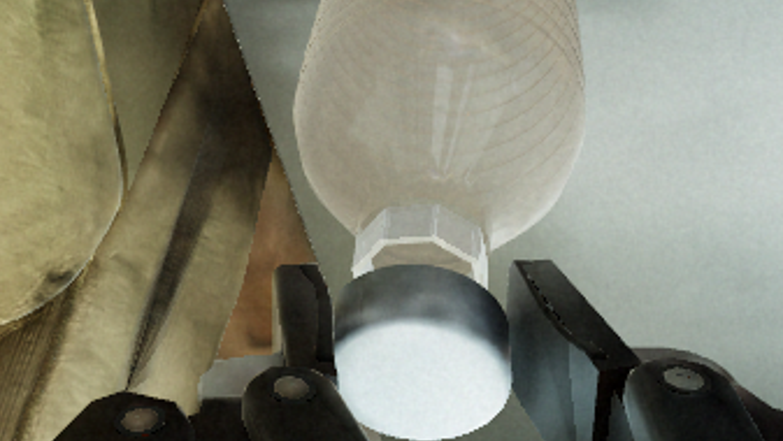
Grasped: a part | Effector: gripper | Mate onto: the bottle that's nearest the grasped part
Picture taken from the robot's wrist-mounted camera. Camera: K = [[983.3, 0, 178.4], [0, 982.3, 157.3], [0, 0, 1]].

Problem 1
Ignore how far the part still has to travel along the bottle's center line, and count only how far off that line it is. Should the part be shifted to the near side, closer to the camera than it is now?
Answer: No
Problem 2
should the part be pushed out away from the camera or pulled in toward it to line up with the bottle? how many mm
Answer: pushed out away from the camera, 2.9 mm
